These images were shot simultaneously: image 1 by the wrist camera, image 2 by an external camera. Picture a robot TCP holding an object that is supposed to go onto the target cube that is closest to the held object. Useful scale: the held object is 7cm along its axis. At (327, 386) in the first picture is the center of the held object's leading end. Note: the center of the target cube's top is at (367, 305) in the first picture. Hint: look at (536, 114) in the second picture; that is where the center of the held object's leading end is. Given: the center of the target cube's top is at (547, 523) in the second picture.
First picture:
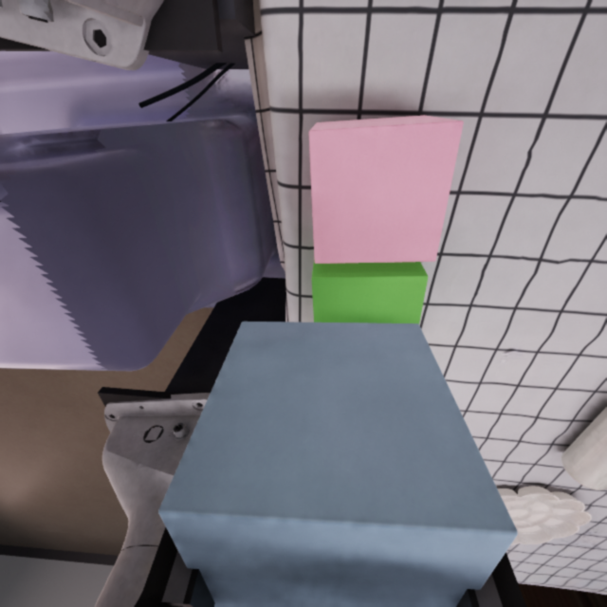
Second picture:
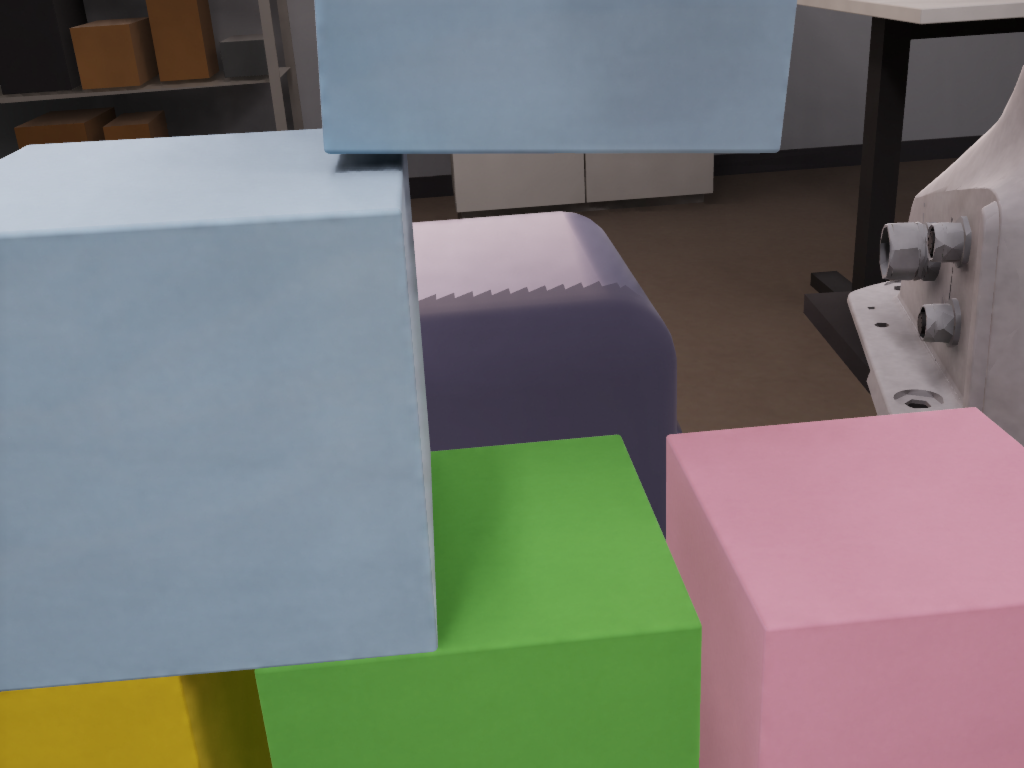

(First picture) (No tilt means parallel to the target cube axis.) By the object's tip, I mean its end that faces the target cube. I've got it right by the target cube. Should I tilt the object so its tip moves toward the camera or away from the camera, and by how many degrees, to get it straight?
Tip toward the camera, 4°
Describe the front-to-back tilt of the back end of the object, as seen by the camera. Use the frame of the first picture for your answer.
Leaning toward the camera
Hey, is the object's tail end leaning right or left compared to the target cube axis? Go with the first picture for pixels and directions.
right
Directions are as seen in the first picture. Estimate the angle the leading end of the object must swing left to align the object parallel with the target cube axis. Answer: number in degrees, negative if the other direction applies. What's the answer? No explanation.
-2
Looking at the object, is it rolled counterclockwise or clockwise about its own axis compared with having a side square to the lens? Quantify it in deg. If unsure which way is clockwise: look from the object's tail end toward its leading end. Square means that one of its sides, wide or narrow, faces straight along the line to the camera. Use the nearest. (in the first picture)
clockwise, 1°
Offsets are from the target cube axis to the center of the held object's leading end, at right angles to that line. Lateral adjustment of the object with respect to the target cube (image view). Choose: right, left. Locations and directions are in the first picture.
Right
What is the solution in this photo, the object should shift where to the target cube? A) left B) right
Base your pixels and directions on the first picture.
B
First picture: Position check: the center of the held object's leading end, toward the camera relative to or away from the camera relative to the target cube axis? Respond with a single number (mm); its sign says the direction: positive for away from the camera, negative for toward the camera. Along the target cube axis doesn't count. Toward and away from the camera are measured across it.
-5.8
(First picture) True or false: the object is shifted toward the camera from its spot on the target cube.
True
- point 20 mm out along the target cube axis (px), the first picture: (370, 323)
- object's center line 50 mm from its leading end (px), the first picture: (327, 506)
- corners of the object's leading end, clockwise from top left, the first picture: (241, 320), (419, 322), (396, 438), (259, 433)
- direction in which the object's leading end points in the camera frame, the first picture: [0.07, -0.50, 0.86]
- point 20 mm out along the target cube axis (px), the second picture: (542, 426)
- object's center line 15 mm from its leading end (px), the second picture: (538, 27)
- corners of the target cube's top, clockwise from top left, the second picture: (432, 448), (622, 431), (706, 625), (440, 652)
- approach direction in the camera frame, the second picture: [0.06, 0.92, 0.39]
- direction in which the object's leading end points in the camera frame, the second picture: [-0.01, 0.91, 0.41]
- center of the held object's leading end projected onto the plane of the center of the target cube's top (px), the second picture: (552, 462)
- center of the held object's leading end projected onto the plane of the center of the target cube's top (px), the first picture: (329, 299)
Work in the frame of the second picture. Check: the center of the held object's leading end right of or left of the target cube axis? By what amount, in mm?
right, 1.6 mm
